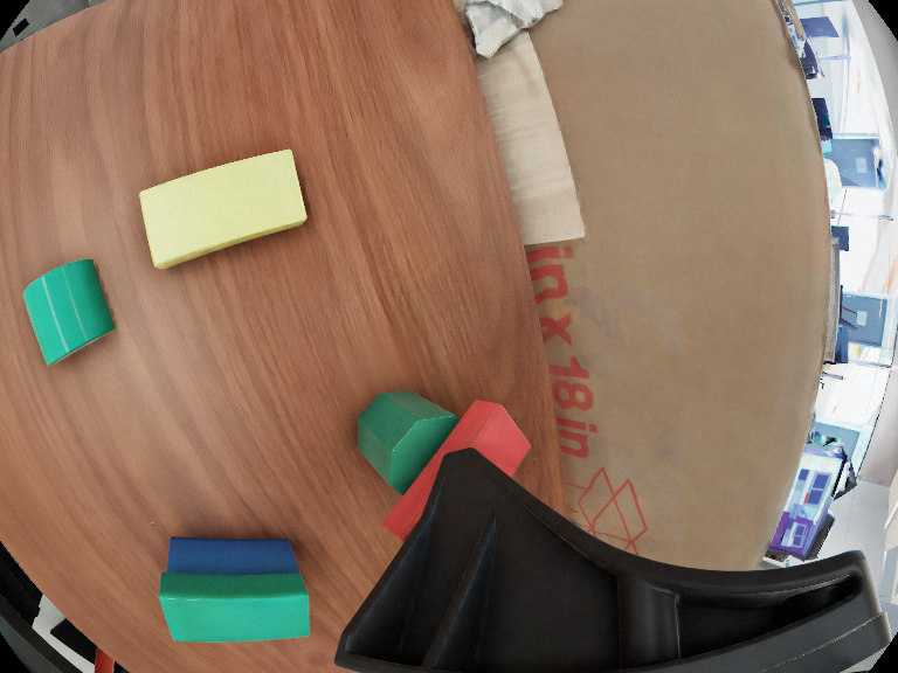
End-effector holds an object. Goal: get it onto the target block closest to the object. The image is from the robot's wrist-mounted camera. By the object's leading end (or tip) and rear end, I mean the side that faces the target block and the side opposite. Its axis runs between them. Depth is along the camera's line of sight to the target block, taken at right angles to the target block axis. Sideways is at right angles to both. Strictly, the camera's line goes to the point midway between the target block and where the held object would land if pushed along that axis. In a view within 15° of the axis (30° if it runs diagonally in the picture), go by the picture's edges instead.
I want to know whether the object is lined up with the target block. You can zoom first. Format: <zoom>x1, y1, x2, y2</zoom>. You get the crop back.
<zoom>330, 370, 580, 620</zoom>
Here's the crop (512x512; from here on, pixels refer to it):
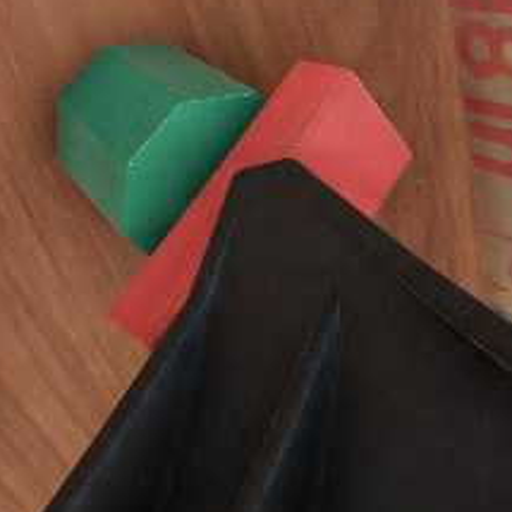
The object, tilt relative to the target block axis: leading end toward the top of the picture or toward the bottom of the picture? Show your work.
Leading end at (246, 222)
10 mm back along its center line: (281, 238)
If it were straight, that would be at (276, 245)
The difference has a component of 8.5 px toward the top of the picture
At about 5.44 px/mm, that's 8.5 / 5.44 = 1.6 mm
Its rear end leans asin(1.6 / 10) = 9° that way, so its leading end points toward the bottom of the picture
So: down
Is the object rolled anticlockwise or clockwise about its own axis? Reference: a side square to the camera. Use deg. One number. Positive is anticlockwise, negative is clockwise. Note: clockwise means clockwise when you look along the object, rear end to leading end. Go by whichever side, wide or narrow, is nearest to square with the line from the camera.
-13
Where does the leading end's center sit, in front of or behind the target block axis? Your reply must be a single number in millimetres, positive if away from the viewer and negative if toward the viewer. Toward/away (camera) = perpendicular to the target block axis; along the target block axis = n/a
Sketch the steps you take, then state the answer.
Leading end at (246, 222), target block at (215, 186)
Gap along the axis ≈ 6.9 mm
Pushed straight on, it lands at (228, 207)
Its miss has a component of 23.0 px away from the viewer
Scale that way ≈ 3.85 px/mm
Offset = 23.0 / 3.85 = 6.0 mm
So: 6.0
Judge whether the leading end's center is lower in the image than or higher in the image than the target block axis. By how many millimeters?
lower, 1.6 mm
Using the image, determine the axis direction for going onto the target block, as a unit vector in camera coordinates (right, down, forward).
[-0.53, -0.13, 0.84]
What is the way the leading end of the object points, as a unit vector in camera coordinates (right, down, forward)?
[-0.62, -0.01, 0.78]
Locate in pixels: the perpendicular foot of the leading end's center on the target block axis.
(233, 201)
